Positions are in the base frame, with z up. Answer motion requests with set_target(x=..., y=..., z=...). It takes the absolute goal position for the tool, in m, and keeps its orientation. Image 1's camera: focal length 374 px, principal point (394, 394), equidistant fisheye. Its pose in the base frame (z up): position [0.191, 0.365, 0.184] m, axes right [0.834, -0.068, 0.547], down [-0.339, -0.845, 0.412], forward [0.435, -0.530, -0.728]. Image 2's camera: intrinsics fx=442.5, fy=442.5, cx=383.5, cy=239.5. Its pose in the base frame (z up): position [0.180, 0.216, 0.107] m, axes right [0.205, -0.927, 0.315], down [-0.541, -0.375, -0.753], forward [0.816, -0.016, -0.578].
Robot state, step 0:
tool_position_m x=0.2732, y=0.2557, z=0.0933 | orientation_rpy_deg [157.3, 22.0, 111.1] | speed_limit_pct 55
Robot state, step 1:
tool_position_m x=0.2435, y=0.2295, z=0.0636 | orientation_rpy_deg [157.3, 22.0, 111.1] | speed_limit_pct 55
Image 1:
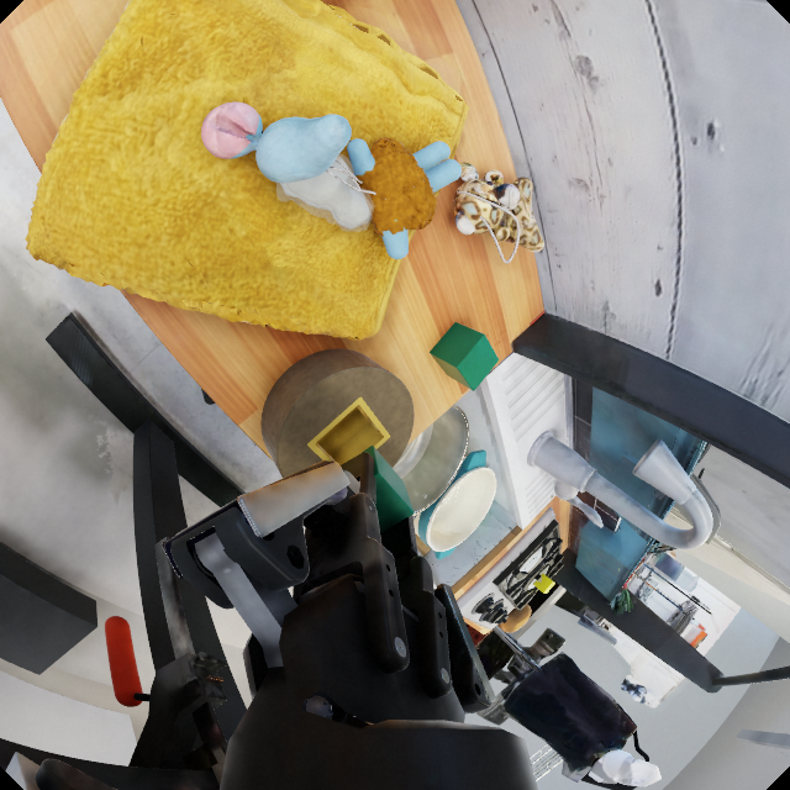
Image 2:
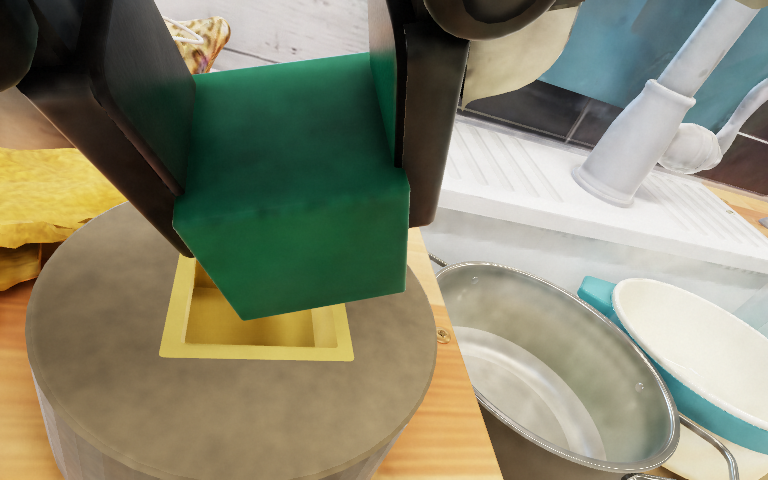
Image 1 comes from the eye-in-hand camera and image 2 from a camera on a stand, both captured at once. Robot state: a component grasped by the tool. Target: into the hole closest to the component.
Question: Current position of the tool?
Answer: x=0.2435, y=0.2295, z=0.0636
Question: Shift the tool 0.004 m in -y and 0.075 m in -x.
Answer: set_target(x=0.1685, y=0.2255, z=0.0636)
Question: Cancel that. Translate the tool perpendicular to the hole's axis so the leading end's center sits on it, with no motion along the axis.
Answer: set_target(x=0.2482, y=0.2387, z=0.0636)
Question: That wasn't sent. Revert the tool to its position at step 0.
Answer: set_target(x=0.2732, y=0.2557, z=0.0933)
